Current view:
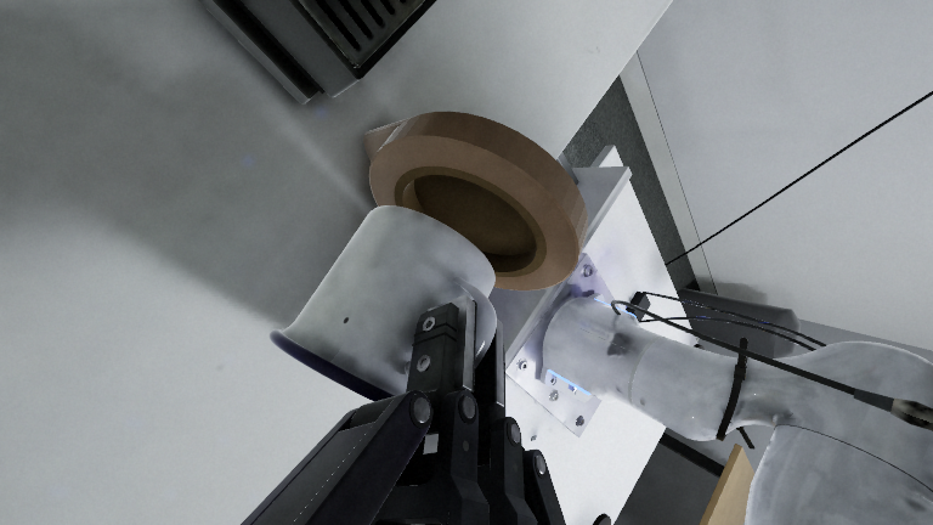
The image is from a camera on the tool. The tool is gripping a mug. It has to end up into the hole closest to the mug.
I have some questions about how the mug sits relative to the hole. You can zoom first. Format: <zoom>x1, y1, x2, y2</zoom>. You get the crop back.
<zoom>280, 150, 620, 490</zoom>
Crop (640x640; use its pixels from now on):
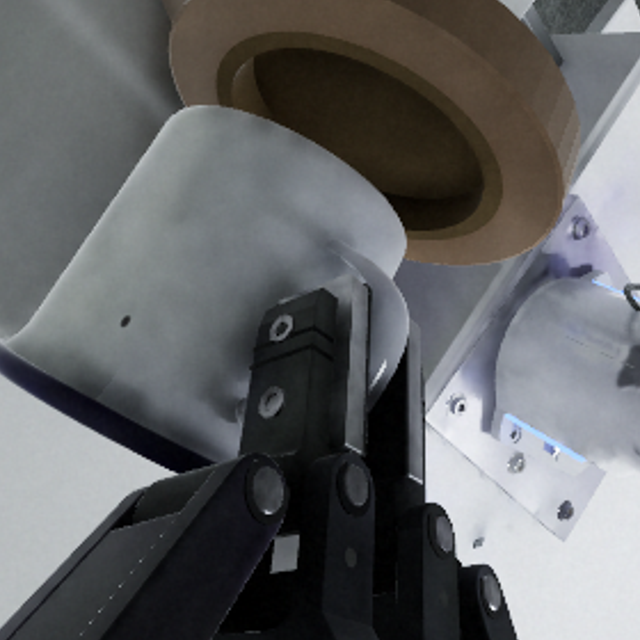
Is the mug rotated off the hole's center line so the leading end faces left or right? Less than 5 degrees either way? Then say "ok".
ok
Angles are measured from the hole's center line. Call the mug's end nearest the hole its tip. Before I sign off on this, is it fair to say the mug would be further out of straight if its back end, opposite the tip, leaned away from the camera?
Yes
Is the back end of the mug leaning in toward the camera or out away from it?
away
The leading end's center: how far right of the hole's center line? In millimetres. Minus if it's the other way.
-11
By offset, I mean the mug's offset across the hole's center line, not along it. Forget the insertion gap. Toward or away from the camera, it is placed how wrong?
Too far away from the camera
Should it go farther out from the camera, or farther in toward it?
Farther in toward the camera, 8 mm.
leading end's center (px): (292, 182)
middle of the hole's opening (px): (352, 151)
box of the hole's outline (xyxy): [232, 47, 483, 230]
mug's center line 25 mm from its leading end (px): (252, 251)
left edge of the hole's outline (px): (232, 83)
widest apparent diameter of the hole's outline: 275 px
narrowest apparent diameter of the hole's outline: 143 px
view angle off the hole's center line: 59 degrees
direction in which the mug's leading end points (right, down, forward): [0.44, -0.83, 0.33]
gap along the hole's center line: 15 mm
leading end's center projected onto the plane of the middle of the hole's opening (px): (313, 145)
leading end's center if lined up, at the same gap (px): (331, 189)
